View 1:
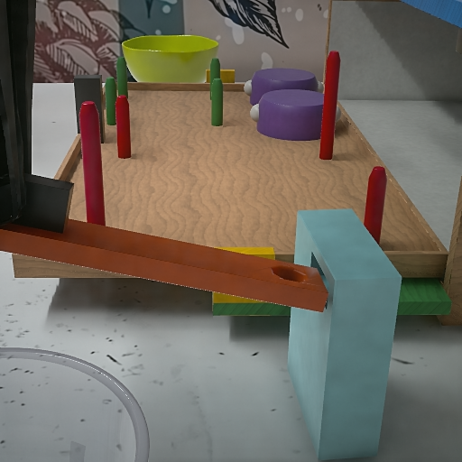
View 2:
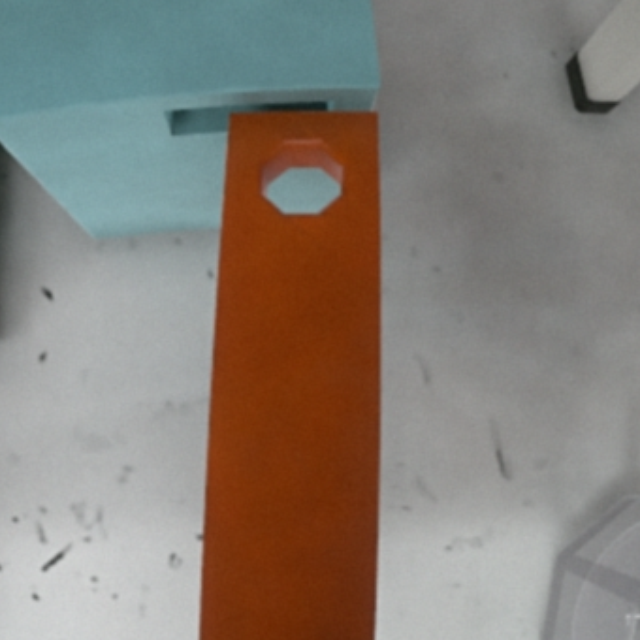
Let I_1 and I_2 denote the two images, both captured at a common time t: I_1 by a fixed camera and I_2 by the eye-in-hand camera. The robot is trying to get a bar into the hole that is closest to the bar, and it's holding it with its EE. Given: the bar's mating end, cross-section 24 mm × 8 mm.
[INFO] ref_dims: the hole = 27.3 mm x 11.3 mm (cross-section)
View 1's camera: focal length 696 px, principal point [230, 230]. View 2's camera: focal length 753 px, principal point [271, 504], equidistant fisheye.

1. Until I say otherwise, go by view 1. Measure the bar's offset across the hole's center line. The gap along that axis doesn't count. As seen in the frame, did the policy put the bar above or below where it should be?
Below
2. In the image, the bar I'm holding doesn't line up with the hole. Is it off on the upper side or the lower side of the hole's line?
lower
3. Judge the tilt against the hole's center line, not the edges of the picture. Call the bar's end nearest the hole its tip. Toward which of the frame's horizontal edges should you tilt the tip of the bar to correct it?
Toward the top edge
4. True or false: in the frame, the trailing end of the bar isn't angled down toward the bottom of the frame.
True
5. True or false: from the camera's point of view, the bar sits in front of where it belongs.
True
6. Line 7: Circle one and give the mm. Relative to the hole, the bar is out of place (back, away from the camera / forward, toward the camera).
Forward, toward the camera, 8 mm
